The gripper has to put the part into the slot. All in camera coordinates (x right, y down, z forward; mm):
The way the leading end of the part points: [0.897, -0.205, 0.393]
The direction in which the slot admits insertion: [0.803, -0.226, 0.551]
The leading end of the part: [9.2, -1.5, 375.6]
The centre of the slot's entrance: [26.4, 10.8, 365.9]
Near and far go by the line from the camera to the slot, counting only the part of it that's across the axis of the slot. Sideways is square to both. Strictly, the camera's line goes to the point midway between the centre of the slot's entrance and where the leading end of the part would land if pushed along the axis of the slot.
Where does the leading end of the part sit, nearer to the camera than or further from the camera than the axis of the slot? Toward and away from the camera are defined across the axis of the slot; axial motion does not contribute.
further
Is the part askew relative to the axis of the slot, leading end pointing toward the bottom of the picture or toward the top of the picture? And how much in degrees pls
3 degrees down
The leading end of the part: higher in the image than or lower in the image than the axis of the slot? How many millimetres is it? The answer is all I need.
17 mm higher
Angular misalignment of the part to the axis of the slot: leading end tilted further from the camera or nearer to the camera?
nearer
